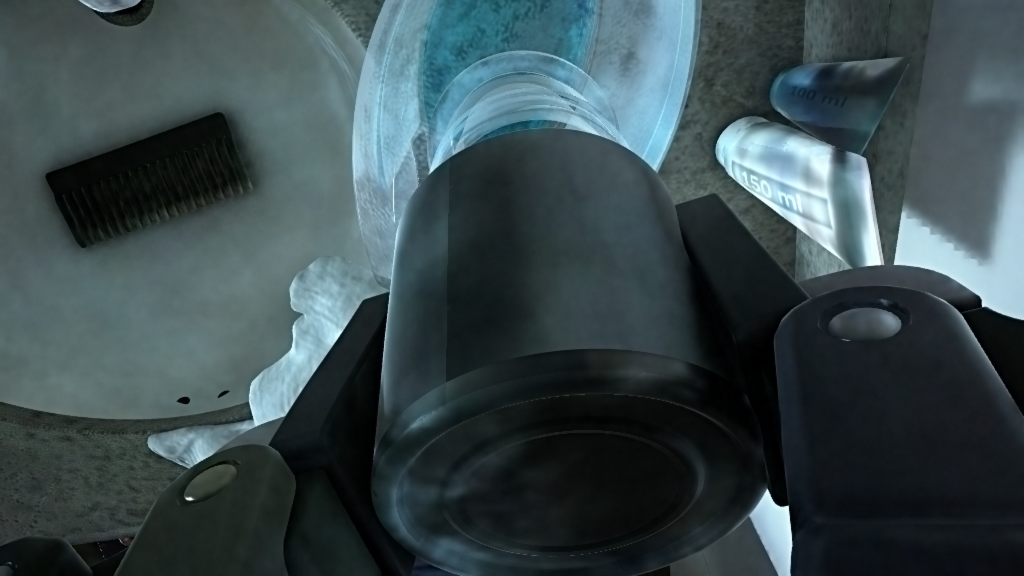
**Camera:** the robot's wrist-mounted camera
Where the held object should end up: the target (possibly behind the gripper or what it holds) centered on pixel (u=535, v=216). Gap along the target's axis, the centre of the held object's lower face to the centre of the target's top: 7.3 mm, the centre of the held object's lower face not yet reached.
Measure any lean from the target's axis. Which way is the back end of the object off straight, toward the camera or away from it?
Away from the camera, by 14°.
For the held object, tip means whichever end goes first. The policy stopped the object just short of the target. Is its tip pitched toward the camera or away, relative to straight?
Its tip is pitched toward the camera.
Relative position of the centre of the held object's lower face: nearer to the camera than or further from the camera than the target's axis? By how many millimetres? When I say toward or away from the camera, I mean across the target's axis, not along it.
Further, 3.3 mm
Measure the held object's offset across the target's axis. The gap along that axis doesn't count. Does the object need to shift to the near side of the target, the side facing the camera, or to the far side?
near
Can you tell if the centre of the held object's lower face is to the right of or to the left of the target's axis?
Left
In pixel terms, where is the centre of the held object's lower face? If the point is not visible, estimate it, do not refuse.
[537, 254]
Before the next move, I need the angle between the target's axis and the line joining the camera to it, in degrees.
21 deg
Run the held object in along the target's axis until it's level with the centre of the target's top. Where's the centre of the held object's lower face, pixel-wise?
[534, 236]
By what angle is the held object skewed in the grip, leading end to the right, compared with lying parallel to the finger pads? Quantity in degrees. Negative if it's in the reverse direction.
-1
